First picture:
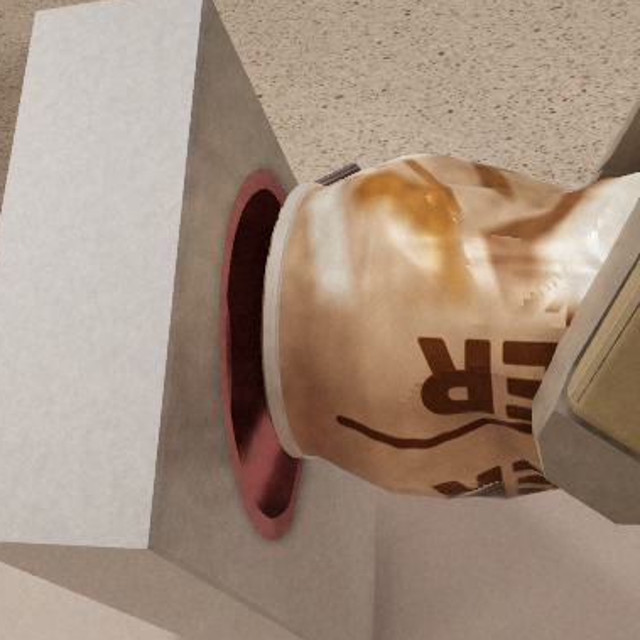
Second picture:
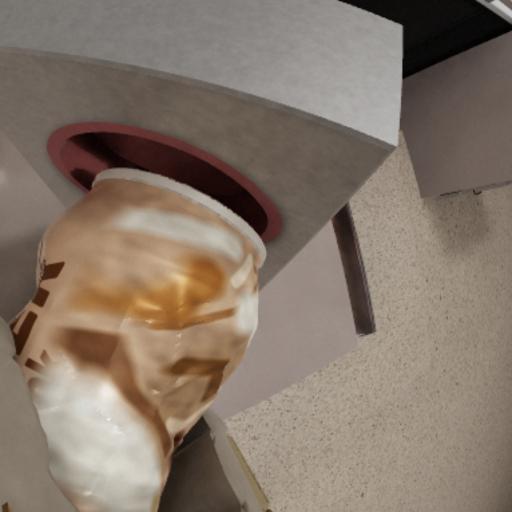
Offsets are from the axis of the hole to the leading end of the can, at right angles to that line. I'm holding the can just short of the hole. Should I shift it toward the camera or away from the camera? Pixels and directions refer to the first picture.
I should shift it toward the camera.
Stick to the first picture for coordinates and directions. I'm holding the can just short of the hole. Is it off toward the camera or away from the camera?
It's off away from the camera.
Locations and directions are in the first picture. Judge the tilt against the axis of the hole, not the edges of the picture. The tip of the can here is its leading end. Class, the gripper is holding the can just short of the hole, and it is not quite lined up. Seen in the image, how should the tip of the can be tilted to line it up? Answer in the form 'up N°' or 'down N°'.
down 4°
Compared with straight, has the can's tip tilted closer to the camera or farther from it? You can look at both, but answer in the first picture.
Farther from the camera.
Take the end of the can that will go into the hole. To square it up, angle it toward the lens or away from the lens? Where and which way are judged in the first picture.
Toward the lens
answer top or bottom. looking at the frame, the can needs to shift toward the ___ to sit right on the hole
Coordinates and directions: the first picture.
bottom
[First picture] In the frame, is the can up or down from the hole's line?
It's up from the line in the frame.
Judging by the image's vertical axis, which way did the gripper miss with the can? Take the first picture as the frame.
Up
